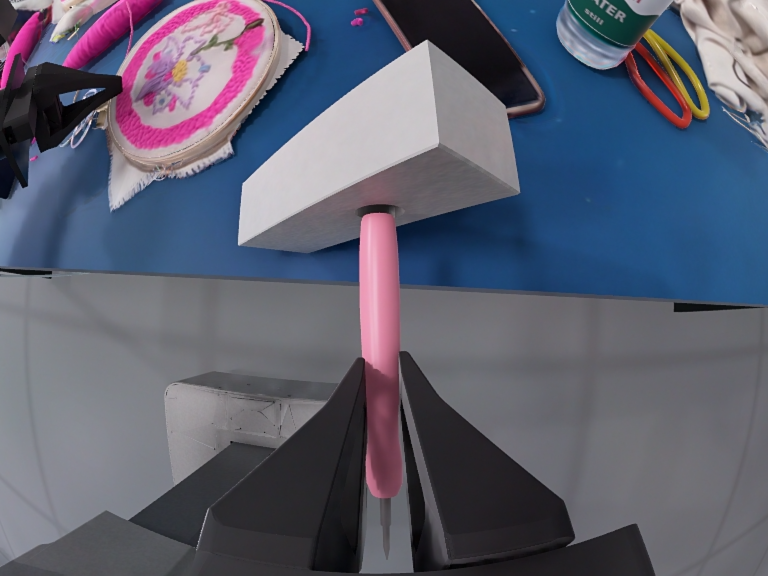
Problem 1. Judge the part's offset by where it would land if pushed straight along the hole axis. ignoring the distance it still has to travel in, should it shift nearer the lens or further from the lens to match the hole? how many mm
further from the lens, 4.4 mm
